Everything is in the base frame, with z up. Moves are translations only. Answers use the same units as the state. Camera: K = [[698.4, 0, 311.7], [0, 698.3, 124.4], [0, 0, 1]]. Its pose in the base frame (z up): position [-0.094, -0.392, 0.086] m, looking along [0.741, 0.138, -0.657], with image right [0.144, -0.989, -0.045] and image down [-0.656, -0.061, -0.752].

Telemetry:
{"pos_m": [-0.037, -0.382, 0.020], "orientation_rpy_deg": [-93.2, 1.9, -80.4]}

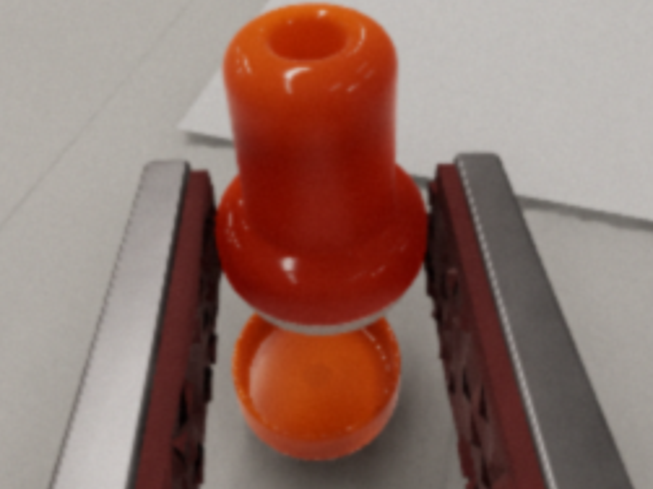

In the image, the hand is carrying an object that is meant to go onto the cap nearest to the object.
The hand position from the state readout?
[-0.037, -0.382, 0.020]

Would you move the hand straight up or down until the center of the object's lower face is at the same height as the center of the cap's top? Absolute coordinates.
[-0.037, -0.382, -0.001]

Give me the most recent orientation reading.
[-93.2, 1.9, -80.4]

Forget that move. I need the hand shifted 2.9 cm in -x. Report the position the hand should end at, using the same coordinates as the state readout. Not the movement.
[-0.066, -0.382, 0.020]
